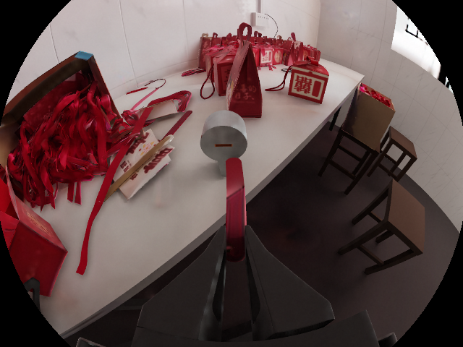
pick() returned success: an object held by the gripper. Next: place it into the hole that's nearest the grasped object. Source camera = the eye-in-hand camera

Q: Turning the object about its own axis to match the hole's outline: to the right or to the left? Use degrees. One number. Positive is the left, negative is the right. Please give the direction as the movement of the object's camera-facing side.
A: 0
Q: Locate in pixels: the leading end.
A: (233, 158)
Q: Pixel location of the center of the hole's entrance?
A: (223, 145)
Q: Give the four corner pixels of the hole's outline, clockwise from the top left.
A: (215, 144), (231, 144), (231, 146), (215, 146)
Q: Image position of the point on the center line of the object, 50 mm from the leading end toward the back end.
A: (234, 203)
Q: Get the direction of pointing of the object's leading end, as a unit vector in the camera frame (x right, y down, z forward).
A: [0.00, -0.77, 0.64]
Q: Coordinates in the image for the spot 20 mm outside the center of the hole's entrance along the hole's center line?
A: (222, 158)
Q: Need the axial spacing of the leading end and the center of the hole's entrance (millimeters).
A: 18.4 mm
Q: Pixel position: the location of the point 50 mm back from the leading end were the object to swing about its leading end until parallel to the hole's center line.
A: (234, 202)
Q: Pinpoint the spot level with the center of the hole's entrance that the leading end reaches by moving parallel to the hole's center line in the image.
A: (233, 146)
